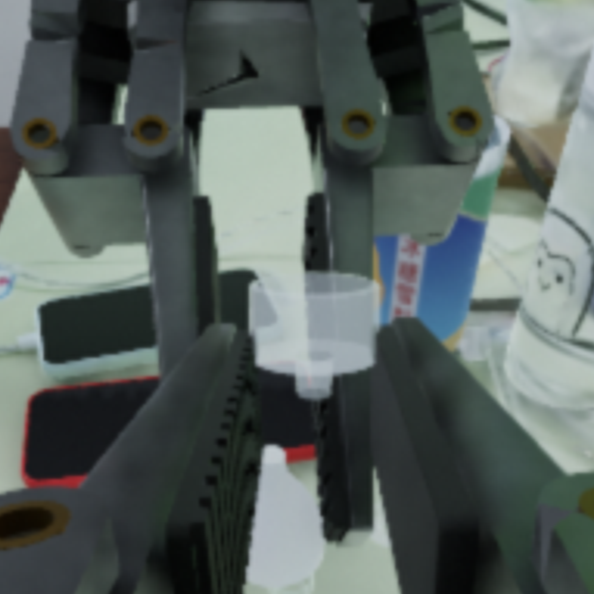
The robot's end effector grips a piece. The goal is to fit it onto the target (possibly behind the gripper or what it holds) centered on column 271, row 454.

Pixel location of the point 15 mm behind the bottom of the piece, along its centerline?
x=314, y=296
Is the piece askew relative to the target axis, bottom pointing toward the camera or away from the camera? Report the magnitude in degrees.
Toward, 21°
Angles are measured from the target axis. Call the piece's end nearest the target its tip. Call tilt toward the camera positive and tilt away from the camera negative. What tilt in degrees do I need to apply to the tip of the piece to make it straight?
-21°
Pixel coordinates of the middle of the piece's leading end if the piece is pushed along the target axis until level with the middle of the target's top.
x=312, y=449
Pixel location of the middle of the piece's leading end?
x=313, y=393
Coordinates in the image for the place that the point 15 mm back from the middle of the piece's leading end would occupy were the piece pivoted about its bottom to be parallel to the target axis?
x=316, y=311
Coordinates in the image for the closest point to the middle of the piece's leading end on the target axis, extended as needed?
x=269, y=399
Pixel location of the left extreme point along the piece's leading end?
x=296, y=394
